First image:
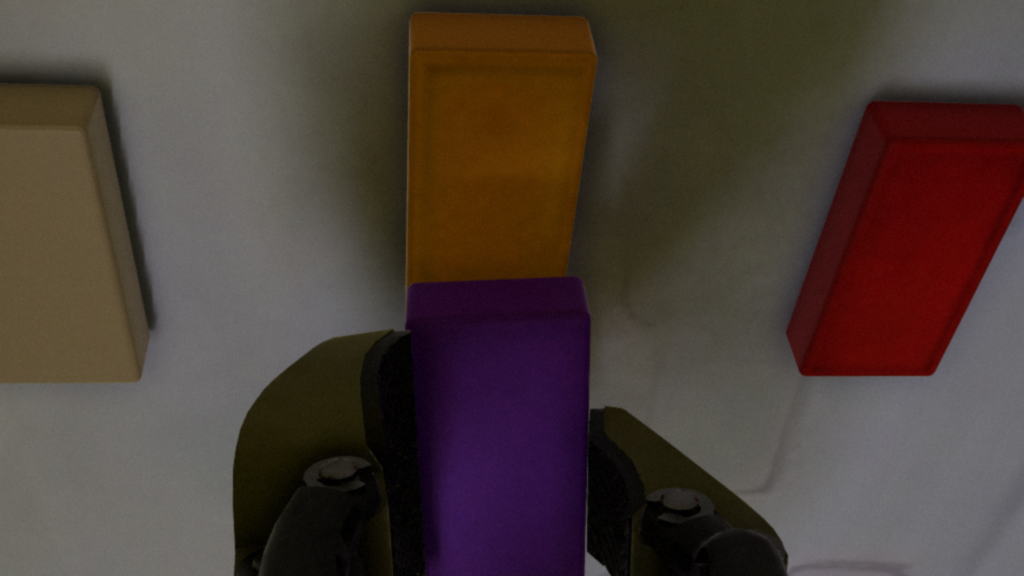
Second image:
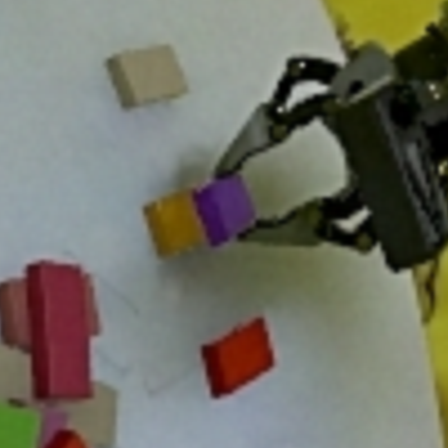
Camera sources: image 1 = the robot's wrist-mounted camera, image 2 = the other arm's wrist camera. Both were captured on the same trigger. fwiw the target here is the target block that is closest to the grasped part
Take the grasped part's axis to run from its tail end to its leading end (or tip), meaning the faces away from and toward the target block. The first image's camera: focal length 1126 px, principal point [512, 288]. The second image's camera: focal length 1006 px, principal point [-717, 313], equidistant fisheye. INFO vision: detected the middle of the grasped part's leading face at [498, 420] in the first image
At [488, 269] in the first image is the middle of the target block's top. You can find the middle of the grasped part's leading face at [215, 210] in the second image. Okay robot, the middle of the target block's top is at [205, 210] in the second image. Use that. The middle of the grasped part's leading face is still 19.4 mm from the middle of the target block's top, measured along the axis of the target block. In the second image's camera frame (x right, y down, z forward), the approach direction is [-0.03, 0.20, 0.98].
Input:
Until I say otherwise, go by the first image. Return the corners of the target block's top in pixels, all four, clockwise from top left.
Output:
[408, 50], [601, 54], [546, 428], [403, 430]

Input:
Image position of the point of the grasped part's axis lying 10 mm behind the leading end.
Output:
[501, 456]

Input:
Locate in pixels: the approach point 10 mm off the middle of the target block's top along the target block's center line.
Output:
[491, 308]

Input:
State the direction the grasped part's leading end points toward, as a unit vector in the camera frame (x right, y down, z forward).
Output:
[-0.06, -0.51, 0.86]

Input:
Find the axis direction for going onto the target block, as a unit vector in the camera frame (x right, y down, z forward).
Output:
[-0.08, -0.69, 0.72]

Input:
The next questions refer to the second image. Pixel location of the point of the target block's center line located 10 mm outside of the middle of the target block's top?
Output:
[218, 205]

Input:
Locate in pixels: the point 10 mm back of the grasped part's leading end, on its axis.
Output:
[230, 203]

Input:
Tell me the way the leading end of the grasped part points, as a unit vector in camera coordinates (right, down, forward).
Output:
[-0.23, 0.28, 0.93]

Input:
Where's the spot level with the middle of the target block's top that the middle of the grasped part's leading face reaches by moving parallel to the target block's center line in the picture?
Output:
[190, 220]

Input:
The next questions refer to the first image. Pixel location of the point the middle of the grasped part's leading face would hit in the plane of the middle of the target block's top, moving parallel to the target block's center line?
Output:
[491, 342]

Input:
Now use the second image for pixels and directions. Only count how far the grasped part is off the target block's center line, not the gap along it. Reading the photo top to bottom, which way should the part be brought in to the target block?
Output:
Toward the top

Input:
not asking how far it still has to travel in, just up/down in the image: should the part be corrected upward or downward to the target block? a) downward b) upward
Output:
b

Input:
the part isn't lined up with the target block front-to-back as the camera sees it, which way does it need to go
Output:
back, away from the camera

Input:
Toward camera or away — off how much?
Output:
19 mm toward the camera.

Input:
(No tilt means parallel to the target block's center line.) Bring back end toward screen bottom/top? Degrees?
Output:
Toward screen bottom, 2°

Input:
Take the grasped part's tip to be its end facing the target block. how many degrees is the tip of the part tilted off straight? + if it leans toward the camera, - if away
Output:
+12°

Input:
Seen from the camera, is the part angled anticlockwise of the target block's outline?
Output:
Yes

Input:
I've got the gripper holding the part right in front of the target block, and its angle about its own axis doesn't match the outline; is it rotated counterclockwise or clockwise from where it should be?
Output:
It's rotated 4° counterclockwise from where it should be.

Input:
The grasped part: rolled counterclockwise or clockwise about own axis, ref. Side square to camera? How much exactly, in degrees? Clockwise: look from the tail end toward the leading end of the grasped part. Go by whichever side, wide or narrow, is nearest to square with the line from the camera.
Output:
counterclockwise, 4 deg
